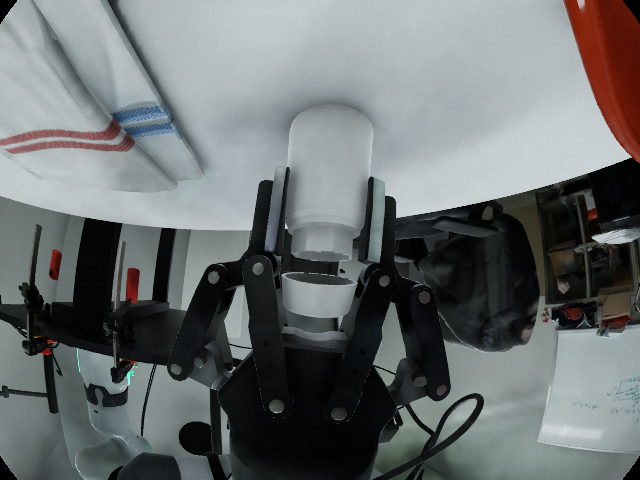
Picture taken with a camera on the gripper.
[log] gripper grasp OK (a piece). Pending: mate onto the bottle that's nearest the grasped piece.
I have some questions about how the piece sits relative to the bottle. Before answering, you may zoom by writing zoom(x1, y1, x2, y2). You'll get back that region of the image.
zoom(270, 220, 390, 340)
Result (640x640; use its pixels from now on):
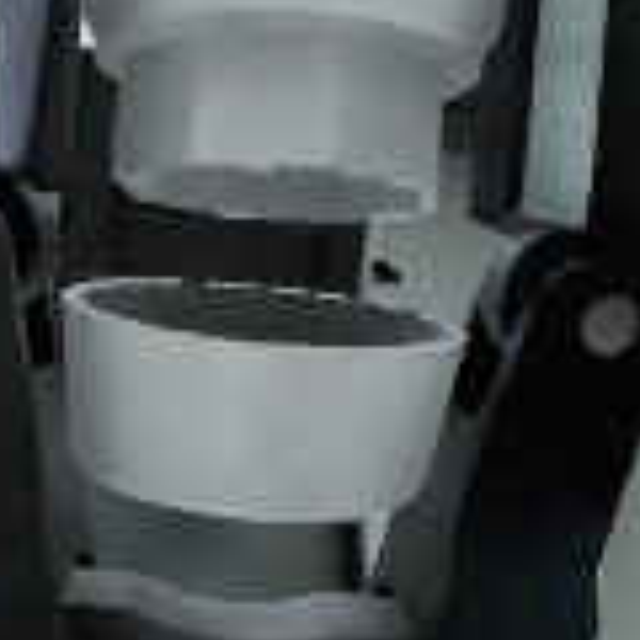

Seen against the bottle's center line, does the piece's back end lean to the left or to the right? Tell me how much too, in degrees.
2° left

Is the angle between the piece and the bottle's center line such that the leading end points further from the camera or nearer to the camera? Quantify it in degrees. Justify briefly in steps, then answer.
If it were straight, the piece would be seen about 85° from end-on
It's seen about 98° from end-on
Its back end leans 98 - 85 = 13° further from the camera, so its leading end points nearer to the camera
Final answer: 13° nearer
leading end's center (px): (263, 312)
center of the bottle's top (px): (277, 195)
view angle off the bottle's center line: 80°
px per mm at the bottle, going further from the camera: 2.1
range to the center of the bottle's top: 11.8 cm
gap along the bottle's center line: 10.0 mm
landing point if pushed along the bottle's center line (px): (271, 191)
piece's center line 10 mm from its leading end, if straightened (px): (255, 435)
